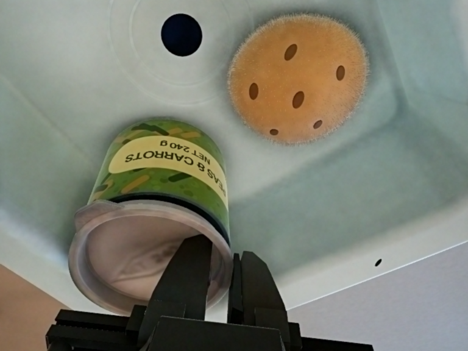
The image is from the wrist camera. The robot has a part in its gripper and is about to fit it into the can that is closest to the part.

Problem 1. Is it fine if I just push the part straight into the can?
Yes. It's lined up and straight, so push it straight in.
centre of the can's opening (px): (154, 249)
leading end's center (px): (155, 254)
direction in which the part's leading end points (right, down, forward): [-0.04, -0.58, 0.82]
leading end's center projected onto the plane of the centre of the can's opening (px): (155, 249)
